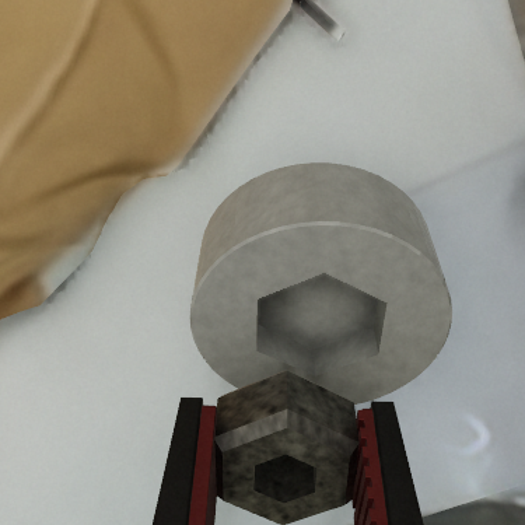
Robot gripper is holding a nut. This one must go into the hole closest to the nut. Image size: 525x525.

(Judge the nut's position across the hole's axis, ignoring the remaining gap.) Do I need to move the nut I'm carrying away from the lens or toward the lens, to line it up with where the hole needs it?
I need to move it toward the lens.

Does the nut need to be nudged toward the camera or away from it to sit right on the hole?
Toward it

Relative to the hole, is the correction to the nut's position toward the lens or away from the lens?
Toward the lens

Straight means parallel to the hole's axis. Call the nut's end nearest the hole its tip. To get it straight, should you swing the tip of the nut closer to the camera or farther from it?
closer

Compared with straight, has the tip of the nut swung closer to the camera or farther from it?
farther

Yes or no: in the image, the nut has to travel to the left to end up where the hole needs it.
No
